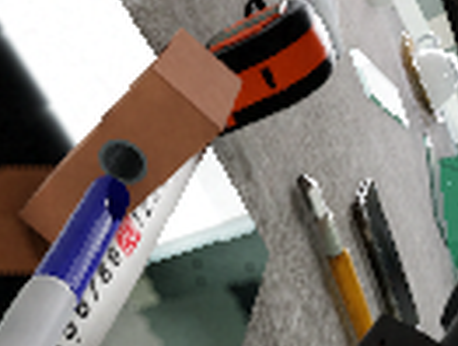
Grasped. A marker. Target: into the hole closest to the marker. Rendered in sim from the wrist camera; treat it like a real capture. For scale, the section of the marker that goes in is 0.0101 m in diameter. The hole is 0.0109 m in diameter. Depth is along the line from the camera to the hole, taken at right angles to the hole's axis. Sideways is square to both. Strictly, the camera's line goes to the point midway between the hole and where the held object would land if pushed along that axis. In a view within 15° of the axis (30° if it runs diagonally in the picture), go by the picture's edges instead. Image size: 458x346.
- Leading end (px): (110, 194)
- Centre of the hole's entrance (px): (122, 162)
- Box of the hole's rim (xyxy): [103, 143, 143, 180]
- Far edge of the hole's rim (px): (113, 176)
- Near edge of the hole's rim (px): (132, 147)
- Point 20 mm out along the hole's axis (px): (94, 206)
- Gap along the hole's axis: 18 mm
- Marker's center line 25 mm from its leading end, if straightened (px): (66, 262)
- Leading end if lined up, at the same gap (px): (97, 200)
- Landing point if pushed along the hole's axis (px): (134, 156)
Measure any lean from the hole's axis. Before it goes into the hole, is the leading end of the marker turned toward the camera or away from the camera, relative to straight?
away
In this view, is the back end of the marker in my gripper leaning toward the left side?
No
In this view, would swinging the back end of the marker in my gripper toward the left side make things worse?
No
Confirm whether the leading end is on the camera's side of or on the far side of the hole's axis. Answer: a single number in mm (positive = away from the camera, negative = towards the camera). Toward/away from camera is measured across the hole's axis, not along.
-4
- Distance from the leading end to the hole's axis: 4 mm
